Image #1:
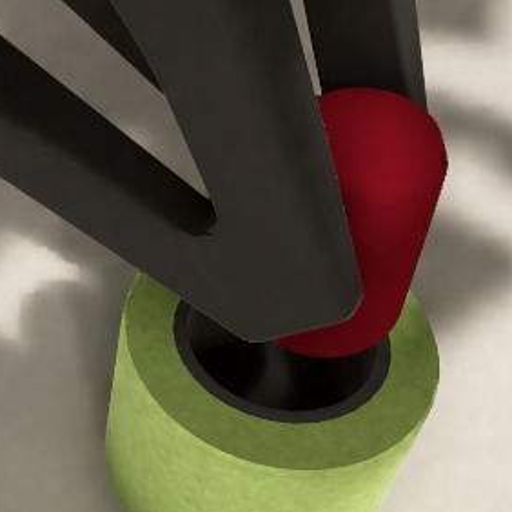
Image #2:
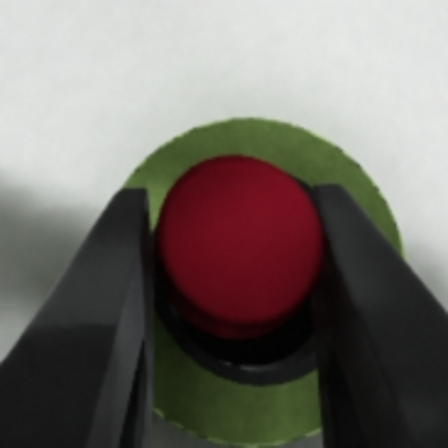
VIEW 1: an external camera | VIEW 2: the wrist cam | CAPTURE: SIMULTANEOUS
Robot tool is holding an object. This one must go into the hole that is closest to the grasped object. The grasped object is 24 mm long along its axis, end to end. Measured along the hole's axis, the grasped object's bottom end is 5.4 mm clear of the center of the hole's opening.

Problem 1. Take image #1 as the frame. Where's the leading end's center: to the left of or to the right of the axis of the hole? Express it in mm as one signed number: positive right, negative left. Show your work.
Leading end at (318, 296), hole at (282, 332)
Gap along the axis ≈ 5.4 mm
Pushed straight in, it lands at (307, 326)
Its miss has a component of 22.3 px right
Scale that way ≈ 8.92 px/mm
Offset = 22.3 / 8.92 = 2.5 mm
Answer: 2.5
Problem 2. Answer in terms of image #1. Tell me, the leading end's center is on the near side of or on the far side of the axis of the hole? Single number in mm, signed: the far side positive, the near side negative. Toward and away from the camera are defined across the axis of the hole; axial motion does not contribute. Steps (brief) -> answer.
Leading end at (318, 296), hole at (282, 332)
Gap along the axis ≈ 5.4 mm
Pushed straight in, it lands at (307, 326)
Its miss has a component of 13.9 px to the far side
Scale that way ≈ 6.69 px/mm
Offset = 13.9 / 6.69 = 2.1 mm
Answer: 2.1
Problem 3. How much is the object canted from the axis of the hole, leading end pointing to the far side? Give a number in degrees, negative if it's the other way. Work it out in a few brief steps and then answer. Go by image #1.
Leading end at (318, 296)
20 mm back along its center line: (354, 165)
If it were straight, that would be at (363, 162)
The difference has a component of 5.3 px to the near side
At about 6.76 px/mm, that's 5.3 / 6.76 = 0.8 mm
Its tail end leans asin(0.8 / 20) = 2° that way, so its leading end points to the far side
Answer: 2
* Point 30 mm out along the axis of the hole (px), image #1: (345, 132)
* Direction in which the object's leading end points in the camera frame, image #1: [-0.05, 0.65, 0.76]
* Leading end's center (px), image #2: (231, 253)
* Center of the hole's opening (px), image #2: (252, 273)
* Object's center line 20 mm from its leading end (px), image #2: (254, 244)
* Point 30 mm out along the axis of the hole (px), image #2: (278, 256)
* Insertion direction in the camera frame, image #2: [-0.04, 0.34, 0.94]
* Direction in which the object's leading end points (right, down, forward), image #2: [-0.09, 0.31, 0.95]
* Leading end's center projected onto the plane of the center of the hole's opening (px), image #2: (229, 256)
